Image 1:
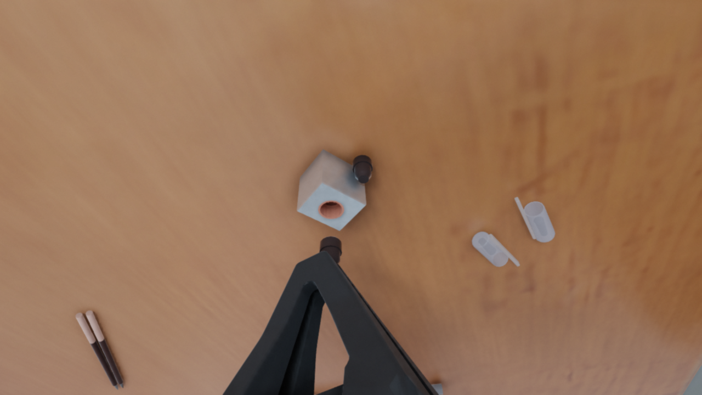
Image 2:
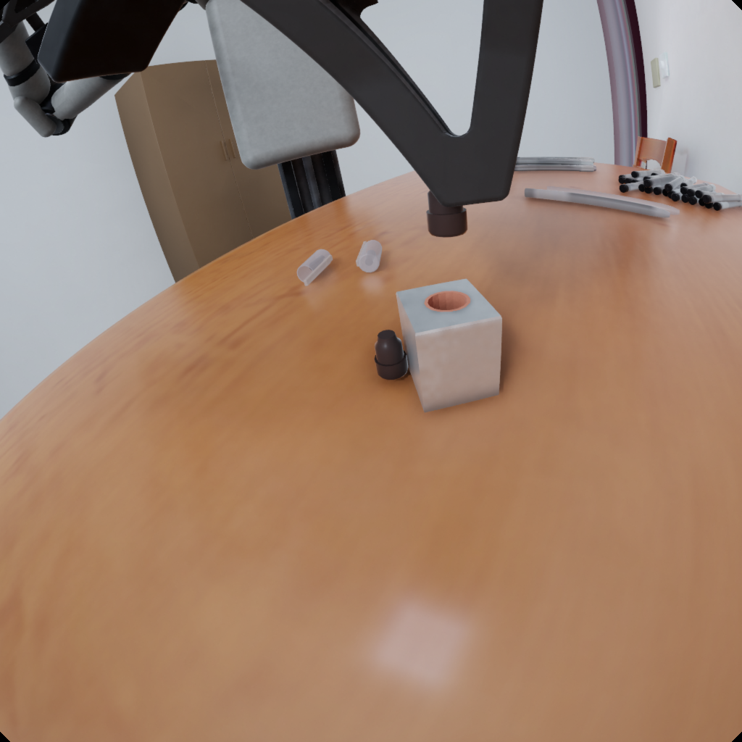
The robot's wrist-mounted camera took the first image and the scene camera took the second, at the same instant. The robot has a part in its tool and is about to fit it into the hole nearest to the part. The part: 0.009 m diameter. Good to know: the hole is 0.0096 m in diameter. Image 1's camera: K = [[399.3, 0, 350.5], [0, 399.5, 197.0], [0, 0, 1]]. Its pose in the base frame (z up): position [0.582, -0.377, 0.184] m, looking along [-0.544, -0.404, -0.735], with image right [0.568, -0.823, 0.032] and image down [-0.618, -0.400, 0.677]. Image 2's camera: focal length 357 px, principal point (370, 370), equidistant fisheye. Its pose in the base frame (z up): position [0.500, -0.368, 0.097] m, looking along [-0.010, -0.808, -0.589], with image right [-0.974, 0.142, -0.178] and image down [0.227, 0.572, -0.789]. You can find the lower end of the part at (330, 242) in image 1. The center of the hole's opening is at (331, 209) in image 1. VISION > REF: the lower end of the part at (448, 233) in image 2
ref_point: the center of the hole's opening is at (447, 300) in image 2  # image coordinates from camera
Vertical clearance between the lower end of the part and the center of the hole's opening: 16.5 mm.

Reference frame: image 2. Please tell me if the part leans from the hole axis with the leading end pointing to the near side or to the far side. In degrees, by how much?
0°
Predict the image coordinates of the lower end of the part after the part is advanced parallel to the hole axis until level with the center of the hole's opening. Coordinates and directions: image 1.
(331, 214)
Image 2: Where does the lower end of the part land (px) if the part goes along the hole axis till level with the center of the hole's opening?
(453, 296)
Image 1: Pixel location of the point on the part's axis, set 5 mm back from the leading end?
(330, 251)
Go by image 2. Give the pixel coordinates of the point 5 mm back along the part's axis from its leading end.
(446, 212)
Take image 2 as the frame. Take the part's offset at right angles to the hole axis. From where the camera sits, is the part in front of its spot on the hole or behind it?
behind
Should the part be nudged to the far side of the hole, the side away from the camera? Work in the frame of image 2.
No
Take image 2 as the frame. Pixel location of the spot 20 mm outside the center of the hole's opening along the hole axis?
(439, 221)
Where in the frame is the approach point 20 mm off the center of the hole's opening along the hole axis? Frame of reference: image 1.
(330, 244)
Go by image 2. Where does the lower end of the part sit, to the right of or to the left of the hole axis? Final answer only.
right
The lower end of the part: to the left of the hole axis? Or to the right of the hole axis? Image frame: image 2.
right
